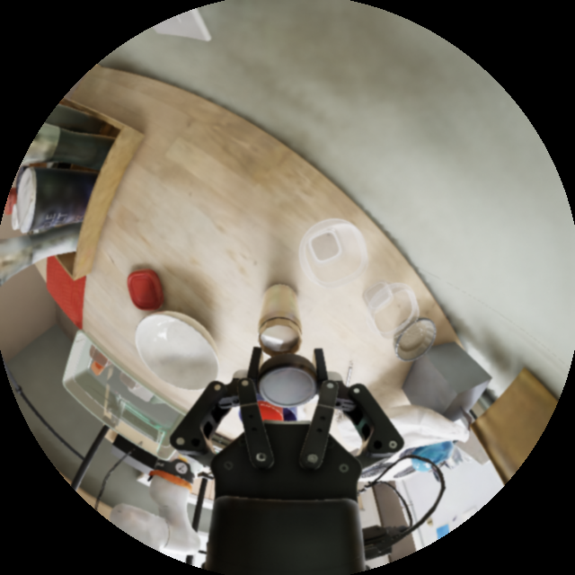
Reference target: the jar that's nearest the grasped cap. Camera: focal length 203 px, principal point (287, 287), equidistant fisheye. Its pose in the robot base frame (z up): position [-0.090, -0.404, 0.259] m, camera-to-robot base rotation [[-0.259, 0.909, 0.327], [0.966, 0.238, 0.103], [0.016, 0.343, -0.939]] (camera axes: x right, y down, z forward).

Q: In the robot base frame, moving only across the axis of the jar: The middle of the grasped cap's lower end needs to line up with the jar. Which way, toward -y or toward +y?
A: -y
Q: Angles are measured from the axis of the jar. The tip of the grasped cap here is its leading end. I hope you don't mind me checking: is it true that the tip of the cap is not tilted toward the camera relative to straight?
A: Yes
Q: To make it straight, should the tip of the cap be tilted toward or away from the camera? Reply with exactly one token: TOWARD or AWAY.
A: TOWARD
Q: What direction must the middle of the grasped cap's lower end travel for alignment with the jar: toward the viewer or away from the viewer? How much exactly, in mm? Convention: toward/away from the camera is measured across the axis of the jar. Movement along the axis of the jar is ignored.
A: 8.9 mm toward
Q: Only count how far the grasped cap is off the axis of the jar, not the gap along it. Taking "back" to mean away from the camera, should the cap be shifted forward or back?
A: forward
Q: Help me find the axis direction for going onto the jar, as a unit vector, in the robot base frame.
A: [0.00, 0.00, -1.00]
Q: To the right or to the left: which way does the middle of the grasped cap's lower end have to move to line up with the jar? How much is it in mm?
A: 7.1 mm left
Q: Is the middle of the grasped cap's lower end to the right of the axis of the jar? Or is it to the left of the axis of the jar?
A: right
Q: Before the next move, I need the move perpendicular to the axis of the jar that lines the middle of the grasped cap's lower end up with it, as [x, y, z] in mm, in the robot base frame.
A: [-6.8, -9.1, 0.0]
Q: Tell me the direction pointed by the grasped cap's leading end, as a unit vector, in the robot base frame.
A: [0.13, 0.02, -0.99]
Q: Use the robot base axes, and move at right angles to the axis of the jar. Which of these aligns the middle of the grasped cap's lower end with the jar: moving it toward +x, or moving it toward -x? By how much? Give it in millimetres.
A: 6.8 mm -x
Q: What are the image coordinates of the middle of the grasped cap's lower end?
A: (287, 376)
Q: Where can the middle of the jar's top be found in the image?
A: (279, 343)
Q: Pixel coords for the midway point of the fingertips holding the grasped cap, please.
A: (287, 354)
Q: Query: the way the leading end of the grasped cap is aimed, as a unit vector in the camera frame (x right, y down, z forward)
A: [-0.03, -0.21, 0.98]
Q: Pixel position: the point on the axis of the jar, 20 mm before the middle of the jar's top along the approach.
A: (279, 356)
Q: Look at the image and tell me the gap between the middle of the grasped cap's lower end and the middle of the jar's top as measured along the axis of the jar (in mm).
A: 36.4
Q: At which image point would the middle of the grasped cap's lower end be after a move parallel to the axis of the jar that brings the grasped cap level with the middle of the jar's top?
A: (286, 350)
